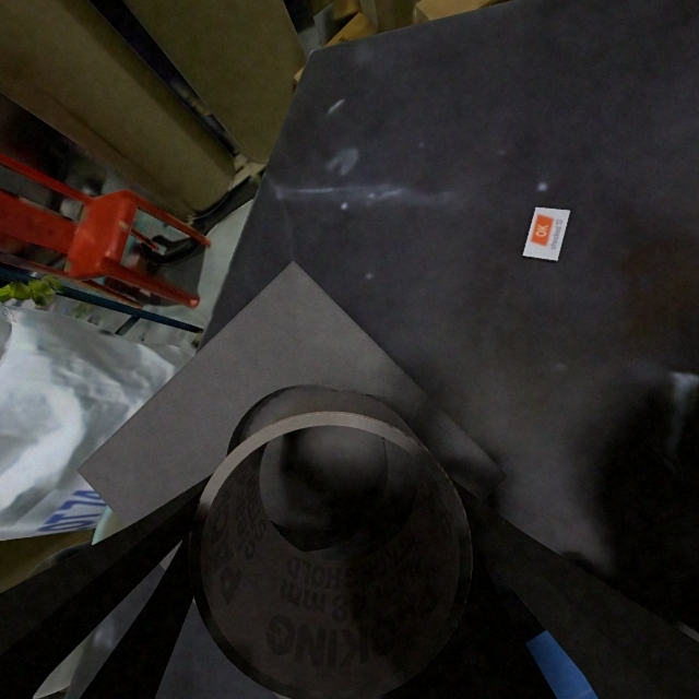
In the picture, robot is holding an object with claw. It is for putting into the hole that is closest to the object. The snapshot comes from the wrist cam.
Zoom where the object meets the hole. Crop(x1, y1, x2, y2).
crop(150, 280, 520, 650)
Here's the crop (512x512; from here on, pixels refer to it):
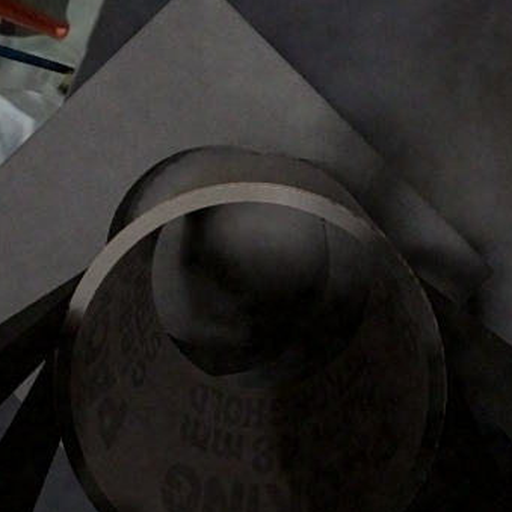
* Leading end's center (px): (260, 275)
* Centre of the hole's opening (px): (216, 258)
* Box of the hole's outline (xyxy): [105, 145, 329, 375]
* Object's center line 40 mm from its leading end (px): (251, 356)
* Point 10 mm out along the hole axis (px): (211, 269)
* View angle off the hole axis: 23°
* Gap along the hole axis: 10 mm
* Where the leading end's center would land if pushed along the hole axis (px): (262, 263)
